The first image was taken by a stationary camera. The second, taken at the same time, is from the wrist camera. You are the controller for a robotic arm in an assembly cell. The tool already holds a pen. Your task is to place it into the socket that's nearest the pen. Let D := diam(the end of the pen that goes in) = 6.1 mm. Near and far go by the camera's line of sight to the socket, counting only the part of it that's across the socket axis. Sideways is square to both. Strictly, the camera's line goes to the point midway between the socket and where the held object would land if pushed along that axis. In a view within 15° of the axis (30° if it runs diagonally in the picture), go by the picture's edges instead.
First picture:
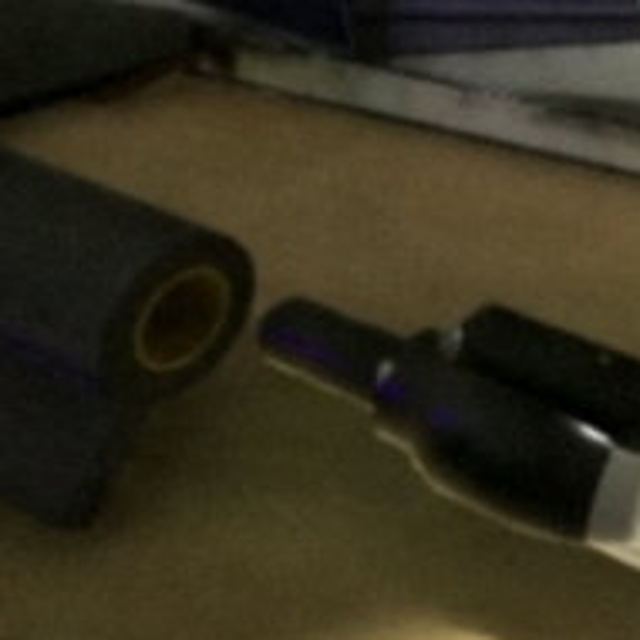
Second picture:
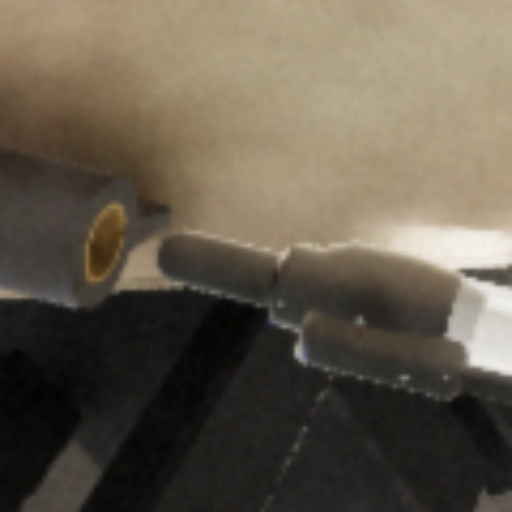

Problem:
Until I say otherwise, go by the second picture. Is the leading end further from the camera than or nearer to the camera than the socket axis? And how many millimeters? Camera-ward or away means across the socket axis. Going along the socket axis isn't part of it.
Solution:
2.6 mm nearer
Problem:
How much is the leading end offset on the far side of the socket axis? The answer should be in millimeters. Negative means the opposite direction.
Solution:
-2.6
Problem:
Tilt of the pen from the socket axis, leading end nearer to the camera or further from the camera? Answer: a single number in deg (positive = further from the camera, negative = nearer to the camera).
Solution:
0
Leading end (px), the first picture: (275, 322)
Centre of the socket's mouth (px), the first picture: (184, 318)
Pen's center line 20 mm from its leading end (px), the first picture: (473, 409)
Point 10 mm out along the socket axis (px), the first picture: (276, 358)
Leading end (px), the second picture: (164, 252)
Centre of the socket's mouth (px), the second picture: (105, 243)
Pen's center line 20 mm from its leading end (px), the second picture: (340, 296)
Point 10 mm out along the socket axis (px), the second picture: (192, 264)
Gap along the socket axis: 7.5 mm
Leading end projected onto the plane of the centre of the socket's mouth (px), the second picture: (98, 235)
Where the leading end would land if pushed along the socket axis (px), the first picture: (208, 294)
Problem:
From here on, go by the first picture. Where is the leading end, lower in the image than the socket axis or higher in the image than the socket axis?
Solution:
Higher
